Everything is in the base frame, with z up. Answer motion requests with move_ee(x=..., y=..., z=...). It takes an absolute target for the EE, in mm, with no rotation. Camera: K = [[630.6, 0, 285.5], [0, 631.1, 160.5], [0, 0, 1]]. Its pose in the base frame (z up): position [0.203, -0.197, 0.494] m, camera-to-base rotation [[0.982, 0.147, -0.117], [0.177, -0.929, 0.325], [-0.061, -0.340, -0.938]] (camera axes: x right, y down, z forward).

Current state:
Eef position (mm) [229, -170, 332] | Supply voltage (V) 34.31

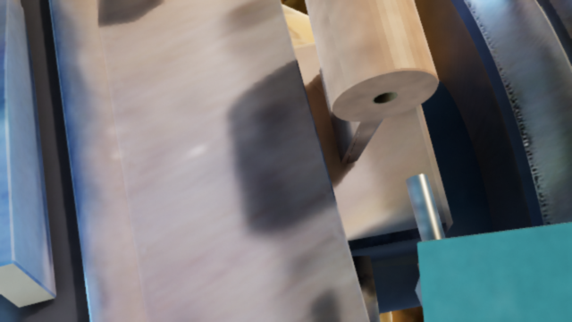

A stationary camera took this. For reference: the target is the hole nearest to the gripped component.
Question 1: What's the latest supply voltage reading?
34.31 V
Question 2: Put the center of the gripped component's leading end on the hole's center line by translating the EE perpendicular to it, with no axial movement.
move_ee(x=228, y=-170, z=325)
